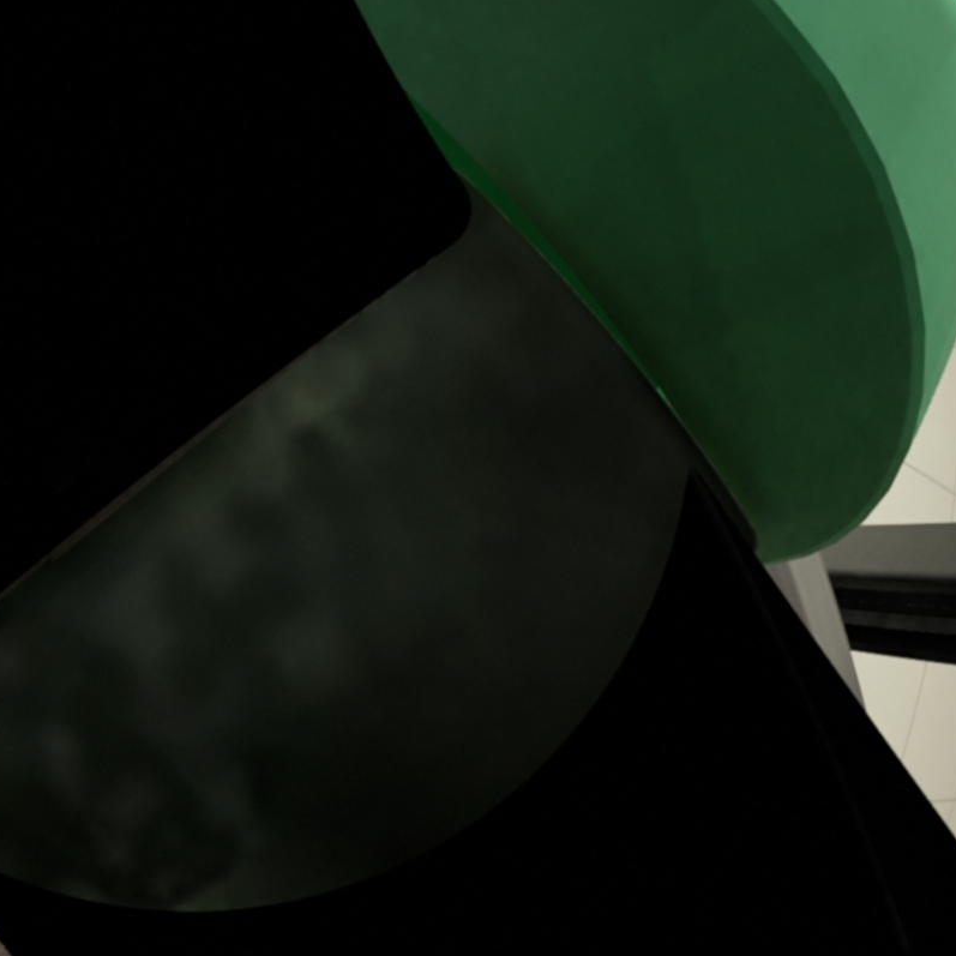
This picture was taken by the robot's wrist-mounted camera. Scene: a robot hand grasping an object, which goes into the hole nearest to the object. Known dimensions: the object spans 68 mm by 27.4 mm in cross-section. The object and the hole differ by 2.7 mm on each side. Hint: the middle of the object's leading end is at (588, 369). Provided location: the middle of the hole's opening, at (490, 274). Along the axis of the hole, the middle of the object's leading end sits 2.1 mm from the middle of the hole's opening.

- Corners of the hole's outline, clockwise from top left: (351, 27), (712, 451), (589, 467), (309, 144)
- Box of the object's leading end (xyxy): [404, 144, 779, 538]
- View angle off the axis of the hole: 60.2 deg
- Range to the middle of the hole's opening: 10.2 cm
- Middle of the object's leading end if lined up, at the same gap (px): (481, 282)
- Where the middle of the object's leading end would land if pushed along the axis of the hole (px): (597, 359)

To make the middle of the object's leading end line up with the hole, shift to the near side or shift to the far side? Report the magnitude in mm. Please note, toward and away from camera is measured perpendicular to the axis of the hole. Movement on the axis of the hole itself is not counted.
5 mm to the far side

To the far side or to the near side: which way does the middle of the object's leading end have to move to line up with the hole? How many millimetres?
5 mm to the far side

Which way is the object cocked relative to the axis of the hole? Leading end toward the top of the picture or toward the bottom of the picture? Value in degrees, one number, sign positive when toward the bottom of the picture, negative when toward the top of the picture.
-0.8

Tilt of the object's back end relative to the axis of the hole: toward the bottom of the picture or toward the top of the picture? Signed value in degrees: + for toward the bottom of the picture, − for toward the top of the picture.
0.8

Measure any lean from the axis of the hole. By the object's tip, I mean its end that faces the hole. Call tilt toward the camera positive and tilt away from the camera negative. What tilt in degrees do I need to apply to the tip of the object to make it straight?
-3.7°

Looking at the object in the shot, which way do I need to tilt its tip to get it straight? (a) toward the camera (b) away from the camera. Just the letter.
b
